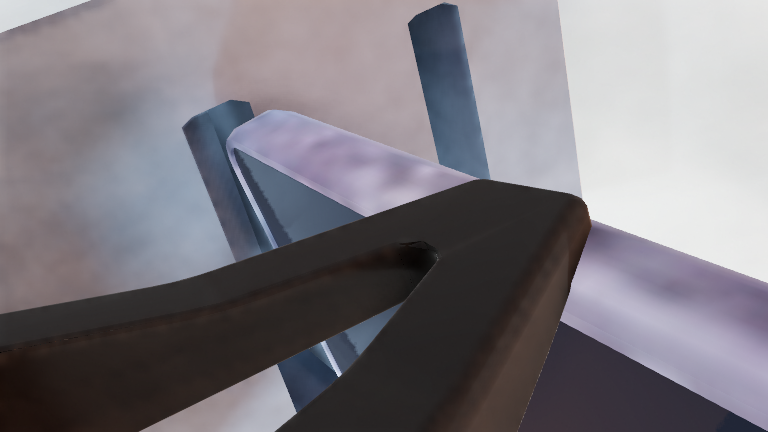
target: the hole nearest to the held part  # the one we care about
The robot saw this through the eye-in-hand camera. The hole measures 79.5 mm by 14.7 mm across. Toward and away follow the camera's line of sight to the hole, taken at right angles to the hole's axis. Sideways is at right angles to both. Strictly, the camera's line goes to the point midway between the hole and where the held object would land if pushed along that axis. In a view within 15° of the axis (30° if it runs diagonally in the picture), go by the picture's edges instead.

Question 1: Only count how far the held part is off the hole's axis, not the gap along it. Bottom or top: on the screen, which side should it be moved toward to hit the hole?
bottom

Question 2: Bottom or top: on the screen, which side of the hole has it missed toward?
top

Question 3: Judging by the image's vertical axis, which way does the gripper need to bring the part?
Down

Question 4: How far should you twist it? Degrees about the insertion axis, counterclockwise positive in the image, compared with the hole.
-5

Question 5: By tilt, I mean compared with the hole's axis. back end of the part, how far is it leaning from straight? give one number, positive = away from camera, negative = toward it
-5°
